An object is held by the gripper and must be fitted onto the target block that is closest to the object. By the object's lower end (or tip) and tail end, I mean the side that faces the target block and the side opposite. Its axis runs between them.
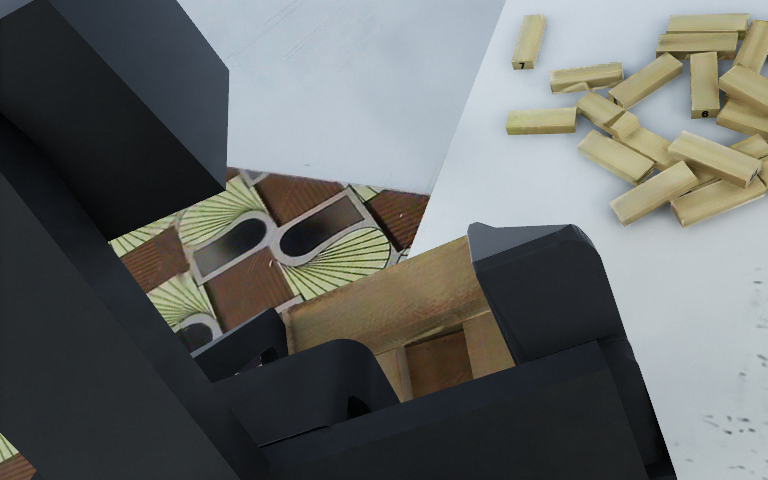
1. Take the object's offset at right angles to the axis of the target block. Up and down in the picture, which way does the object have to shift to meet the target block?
Down
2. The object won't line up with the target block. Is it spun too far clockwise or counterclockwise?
It's spun 5.0° too far counterclockwise.
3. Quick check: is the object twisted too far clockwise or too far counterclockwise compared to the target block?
counterclockwise
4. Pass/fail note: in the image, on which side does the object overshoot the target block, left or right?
Left
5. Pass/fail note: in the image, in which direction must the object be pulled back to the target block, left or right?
Right
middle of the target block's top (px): (441, 364)
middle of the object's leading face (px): (396, 315)
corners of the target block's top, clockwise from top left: (404, 347), (469, 328), (482, 383), (413, 401)
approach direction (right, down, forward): [0.37, 0.47, 0.80]
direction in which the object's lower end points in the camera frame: [0.37, 0.47, 0.80]
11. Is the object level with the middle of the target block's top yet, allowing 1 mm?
no
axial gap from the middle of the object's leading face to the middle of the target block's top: 4.6 cm
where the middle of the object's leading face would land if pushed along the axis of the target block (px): (437, 359)
